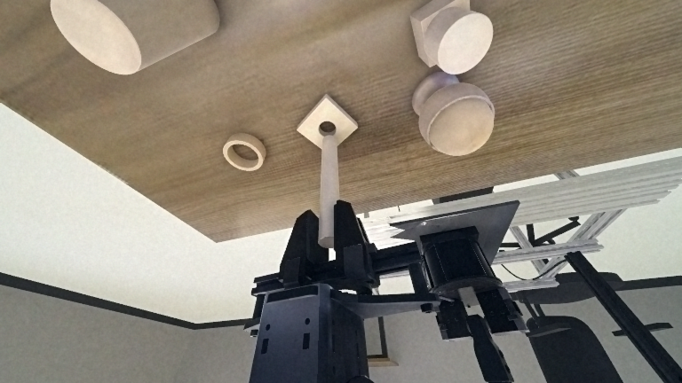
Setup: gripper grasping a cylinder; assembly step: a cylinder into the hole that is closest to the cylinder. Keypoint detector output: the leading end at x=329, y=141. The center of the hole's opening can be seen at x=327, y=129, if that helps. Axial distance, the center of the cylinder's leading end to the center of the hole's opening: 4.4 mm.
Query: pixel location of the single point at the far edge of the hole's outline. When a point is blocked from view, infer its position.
x=326, y=137
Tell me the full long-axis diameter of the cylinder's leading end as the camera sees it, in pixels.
14
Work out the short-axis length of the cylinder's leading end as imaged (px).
12
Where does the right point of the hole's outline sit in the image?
x=336, y=130
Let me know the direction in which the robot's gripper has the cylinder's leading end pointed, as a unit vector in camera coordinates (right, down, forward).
[-0.03, -0.72, 0.69]
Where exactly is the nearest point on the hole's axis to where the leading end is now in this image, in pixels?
x=327, y=131
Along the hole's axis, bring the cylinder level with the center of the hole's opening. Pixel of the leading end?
x=329, y=138
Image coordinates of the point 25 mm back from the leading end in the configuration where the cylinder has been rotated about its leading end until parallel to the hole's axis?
x=328, y=156
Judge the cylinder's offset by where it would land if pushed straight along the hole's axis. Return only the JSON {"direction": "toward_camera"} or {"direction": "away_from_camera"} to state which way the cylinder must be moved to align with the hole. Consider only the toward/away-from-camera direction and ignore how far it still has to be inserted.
{"direction": "toward_camera"}
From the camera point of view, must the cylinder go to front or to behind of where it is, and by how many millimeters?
To front, 11 mm
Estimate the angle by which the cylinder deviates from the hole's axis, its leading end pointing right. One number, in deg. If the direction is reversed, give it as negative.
-1.4
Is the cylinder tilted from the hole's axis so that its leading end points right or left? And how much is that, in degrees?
1.4° left
